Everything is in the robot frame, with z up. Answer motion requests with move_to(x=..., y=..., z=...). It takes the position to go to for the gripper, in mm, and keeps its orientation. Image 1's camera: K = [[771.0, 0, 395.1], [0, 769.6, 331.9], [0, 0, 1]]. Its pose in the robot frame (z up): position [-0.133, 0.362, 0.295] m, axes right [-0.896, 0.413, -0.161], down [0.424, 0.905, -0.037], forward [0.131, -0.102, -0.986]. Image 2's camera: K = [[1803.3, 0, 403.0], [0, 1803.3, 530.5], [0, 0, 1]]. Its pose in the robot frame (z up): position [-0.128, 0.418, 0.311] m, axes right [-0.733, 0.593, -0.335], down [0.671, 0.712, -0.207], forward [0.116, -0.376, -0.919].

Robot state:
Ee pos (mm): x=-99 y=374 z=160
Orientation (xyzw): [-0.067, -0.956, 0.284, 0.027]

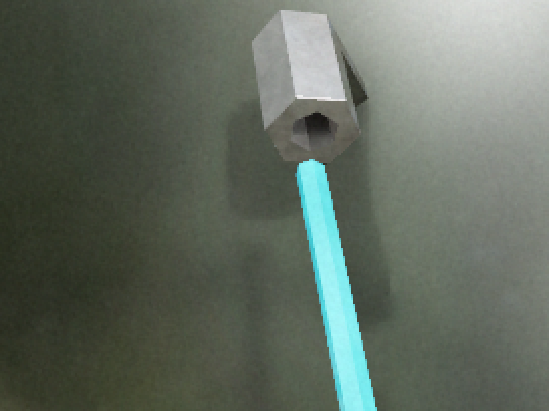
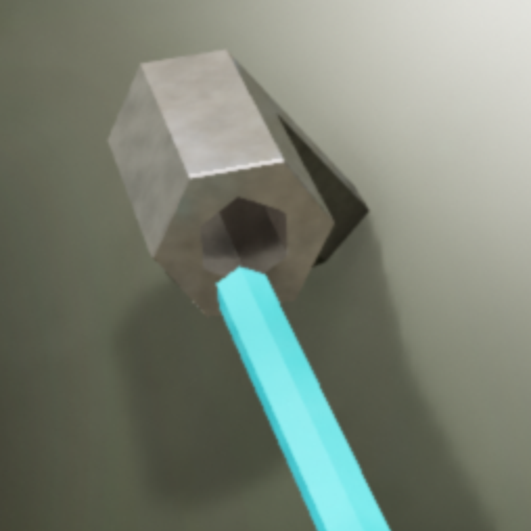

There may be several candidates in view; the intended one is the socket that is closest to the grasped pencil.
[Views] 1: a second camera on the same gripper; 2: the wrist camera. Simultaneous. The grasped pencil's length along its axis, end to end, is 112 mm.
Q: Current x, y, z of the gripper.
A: x=-99 y=374 z=160

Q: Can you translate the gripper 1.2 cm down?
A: move_to(x=-99, y=374, z=148)

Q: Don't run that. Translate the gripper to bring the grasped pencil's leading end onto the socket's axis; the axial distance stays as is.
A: move_to(x=-100, y=377, z=155)
